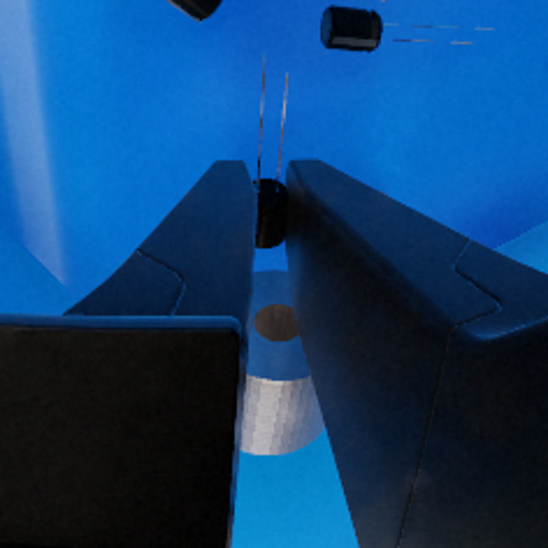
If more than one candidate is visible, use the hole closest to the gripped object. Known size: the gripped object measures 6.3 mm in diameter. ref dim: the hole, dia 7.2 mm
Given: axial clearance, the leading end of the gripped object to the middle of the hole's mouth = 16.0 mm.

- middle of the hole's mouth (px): (278, 322)
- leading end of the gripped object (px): (262, 234)
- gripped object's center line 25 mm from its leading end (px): (277, 82)
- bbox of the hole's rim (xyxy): [253, 304, 303, 341]
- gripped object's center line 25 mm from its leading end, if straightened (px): (277, 82)
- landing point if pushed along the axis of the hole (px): (254, 310)

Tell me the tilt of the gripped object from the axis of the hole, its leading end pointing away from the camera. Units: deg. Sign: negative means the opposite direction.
0.0

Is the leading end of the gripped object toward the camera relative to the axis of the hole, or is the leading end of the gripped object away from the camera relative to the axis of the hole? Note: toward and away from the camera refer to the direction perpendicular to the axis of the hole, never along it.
away

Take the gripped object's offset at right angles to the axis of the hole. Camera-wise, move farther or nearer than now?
Nearer

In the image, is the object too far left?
Yes

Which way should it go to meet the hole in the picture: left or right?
Right
